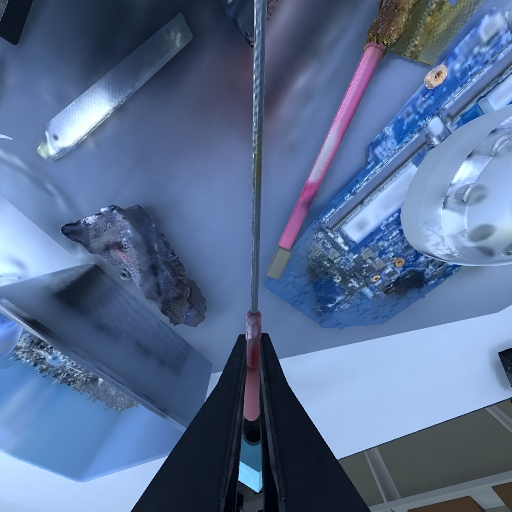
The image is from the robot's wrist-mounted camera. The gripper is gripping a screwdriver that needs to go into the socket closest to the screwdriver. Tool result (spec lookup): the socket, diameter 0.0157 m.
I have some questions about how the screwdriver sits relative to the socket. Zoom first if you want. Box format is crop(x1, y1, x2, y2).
crop(200, 370, 300, 470)
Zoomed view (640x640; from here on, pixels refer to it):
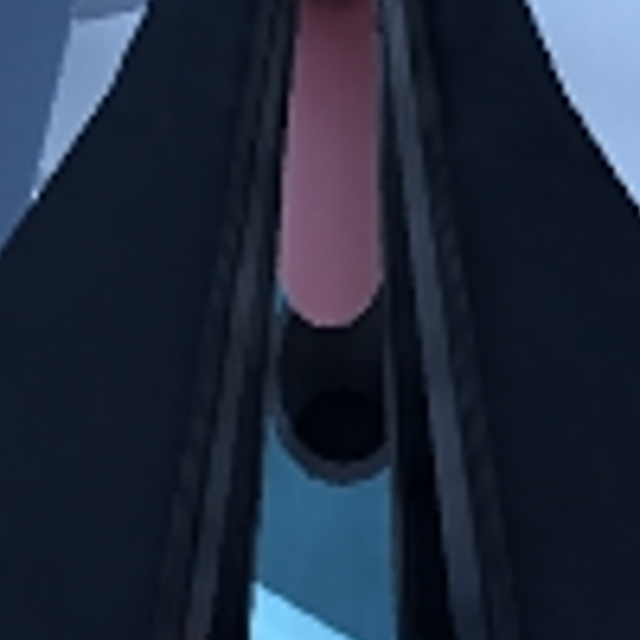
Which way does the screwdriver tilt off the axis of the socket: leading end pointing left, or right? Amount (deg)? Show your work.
Leading end at x=330, y=267
30 mm back along its center line: x=334, y=76
If it were straight, that would be at x=333, y=82
The difference has a component of 1.1 px right
At about 10.04 px/mm, that's 1.1 / 10.04 = 0.1 mm
Its back end leans asin(0.1 / 30) = 0° that way
So: 0°
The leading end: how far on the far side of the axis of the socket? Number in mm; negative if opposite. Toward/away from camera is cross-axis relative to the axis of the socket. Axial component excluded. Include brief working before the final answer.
Leading end at x=330, y=267, socket at x=343, y=365
Gap along the axis ≈ 23.0 mm
Pushed straight in, it lands at x=328, y=388
Its miss has a component of 23.5 px towards the camera
Scale that way ≈ 11.91 px/mm
Offset = 23.5 / 11.91 = 2.0 mm
So: -2.0
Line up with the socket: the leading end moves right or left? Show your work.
Leading end at x=330, y=267, socket at x=343, y=365
Gap along the axis ≈ 23.0 mm
Pushed straight in, it lands at x=328, y=388
Its miss has a component of 14.8 px left
Scale that way ≈ 8.48 px/mm
Offset = 14.8 / 8.48 = 1.7 mm
So: Right
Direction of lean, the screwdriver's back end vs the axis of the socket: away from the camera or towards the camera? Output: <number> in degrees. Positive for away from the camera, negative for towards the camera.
1
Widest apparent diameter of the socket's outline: 184 px
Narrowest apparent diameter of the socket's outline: 132 px
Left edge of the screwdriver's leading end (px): x=280, y=266
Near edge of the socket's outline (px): x=342, y=465
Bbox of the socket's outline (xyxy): [277, 279, 409, 462]
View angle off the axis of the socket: 23°
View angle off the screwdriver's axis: 26°
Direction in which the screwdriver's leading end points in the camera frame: [-0.02, 0.95, 0.31]
